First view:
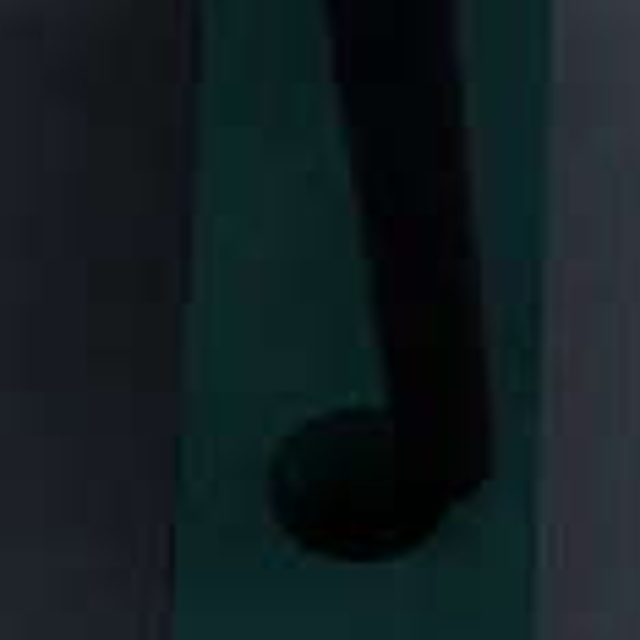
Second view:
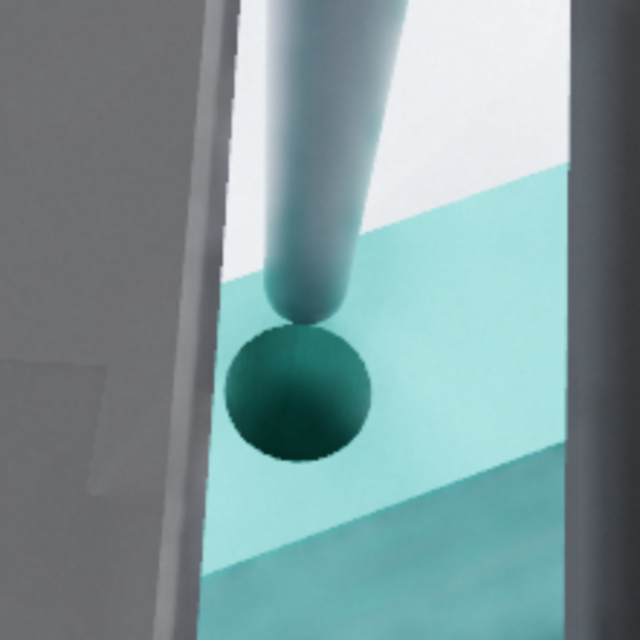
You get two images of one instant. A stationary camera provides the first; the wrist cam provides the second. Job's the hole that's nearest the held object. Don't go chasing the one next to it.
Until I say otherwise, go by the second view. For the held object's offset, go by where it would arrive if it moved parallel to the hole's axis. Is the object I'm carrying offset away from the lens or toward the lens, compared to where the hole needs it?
It's offset away from the lens.
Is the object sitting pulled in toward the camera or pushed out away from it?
Pushed out away from the camera, 4.4 mm.
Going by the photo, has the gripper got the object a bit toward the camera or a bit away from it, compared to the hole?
A bit away from the camera, 4.4 mm.
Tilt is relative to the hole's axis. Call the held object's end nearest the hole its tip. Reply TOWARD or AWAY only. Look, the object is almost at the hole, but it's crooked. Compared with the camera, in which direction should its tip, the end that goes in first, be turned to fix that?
TOWARD
